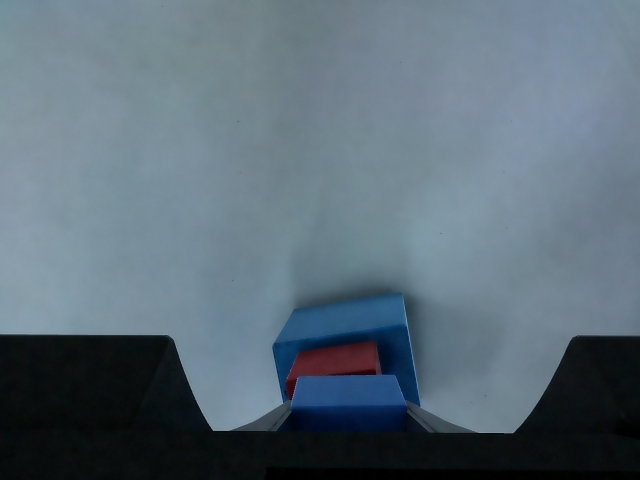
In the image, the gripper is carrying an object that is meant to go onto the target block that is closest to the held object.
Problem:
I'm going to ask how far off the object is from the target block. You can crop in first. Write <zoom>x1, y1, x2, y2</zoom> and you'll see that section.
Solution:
<zoom>240, 240, 480, 480</zoom>
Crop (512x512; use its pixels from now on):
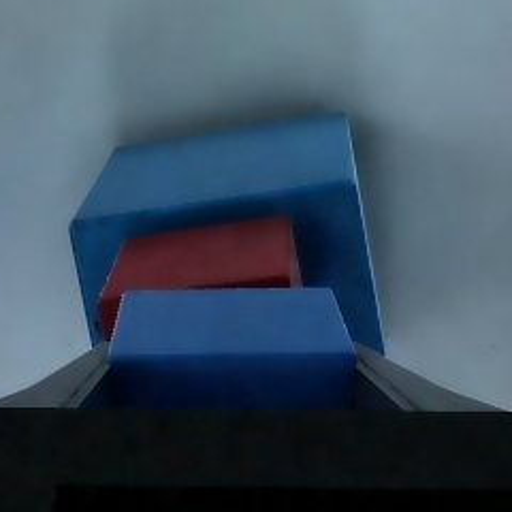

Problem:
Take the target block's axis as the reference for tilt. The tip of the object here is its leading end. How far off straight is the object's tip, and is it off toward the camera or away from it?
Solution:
6.8°, away from the camera

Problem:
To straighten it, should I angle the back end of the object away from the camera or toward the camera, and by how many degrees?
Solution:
Away from the camera, 6.8 degrees

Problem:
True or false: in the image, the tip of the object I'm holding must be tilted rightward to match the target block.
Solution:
True

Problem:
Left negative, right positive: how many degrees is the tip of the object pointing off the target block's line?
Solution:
-3.6°

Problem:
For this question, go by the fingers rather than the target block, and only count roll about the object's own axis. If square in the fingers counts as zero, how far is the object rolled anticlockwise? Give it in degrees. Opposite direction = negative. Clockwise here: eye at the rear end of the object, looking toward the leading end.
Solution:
1.4

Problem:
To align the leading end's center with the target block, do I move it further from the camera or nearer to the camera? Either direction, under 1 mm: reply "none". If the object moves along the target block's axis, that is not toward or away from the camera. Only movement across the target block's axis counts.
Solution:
further

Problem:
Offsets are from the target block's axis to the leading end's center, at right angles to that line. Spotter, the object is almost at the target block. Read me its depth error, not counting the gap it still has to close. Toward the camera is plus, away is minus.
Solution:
+3 mm

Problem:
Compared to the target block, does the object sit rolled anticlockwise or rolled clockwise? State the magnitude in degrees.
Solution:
clockwise, 8.7 degrees

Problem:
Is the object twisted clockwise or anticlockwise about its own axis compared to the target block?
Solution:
clockwise

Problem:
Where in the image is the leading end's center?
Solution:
[228, 390]

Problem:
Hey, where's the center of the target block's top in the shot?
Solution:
[209, 385]

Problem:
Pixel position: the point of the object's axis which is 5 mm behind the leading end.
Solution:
[229, 403]

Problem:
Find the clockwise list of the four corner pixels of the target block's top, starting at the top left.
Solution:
[94, 300], [289, 274], [325, 469], [133, 491]

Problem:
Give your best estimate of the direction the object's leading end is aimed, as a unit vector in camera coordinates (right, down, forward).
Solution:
[0.03, -0.03, 1.00]

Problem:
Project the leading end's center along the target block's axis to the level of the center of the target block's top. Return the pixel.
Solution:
[231, 371]

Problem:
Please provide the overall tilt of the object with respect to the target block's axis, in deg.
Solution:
7.7 degrees
